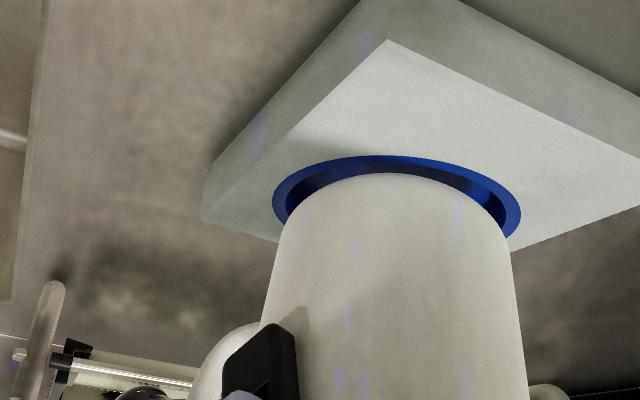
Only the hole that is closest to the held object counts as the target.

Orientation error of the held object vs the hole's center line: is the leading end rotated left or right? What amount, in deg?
right, 1.1°
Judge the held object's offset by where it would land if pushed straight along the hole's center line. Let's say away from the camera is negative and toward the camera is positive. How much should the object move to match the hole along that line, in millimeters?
-4.5 mm
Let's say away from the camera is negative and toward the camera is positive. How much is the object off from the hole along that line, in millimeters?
+4.5 mm
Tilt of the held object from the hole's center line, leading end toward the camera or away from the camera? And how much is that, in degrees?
away, 23.1°
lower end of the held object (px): (391, 255)
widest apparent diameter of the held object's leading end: 218 px
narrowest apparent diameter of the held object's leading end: 152 px
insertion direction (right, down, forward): [0.10, -0.90, 0.43]
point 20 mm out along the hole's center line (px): (390, 264)
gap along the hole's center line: 17.8 mm
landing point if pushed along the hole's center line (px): (394, 212)
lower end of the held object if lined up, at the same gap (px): (390, 259)
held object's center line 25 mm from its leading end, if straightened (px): (388, 320)
